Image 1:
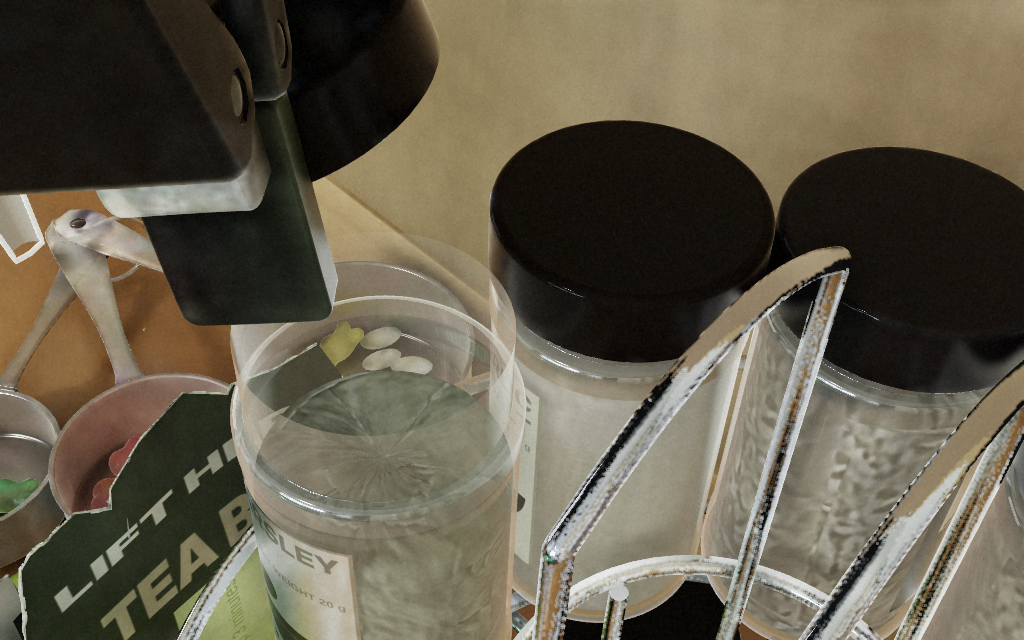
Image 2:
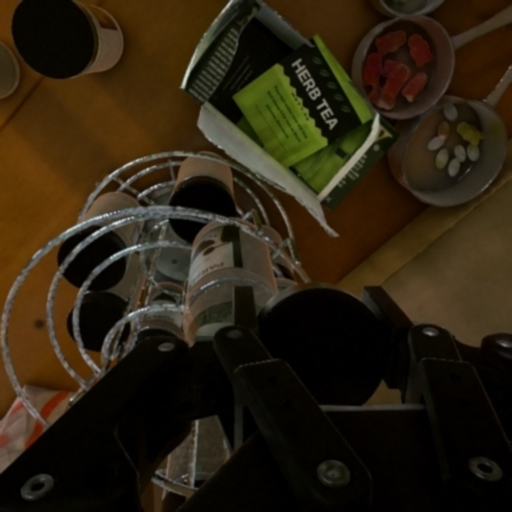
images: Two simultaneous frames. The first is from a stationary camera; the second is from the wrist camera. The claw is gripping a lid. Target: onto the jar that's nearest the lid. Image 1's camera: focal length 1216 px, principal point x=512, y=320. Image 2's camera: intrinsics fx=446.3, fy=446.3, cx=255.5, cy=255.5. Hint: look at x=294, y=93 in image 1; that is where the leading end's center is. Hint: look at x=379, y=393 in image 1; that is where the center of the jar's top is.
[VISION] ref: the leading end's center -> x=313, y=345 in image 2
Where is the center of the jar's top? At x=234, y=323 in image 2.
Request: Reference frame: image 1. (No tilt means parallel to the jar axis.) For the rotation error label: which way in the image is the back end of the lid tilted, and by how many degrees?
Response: Left, 19°
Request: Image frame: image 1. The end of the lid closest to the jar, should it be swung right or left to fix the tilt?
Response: It should be swung left.
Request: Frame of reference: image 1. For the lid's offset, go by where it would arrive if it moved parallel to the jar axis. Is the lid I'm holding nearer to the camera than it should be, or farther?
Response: It's farther than it should be.
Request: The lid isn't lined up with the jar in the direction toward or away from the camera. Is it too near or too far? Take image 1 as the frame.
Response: Too far
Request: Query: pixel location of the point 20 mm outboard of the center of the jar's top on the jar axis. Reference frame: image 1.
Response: x=372, y=296
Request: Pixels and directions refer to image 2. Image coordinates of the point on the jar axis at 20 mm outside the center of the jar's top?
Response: x=235, y=352
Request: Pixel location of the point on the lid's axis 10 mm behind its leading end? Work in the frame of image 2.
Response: x=318, y=354
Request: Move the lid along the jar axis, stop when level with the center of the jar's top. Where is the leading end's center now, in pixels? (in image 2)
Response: x=297, y=295
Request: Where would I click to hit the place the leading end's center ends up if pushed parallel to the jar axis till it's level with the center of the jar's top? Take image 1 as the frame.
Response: x=314, y=267
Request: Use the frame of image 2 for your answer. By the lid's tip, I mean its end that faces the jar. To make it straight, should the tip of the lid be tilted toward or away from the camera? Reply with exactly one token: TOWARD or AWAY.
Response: TOWARD
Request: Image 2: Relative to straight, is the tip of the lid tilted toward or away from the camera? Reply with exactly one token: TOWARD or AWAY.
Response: AWAY
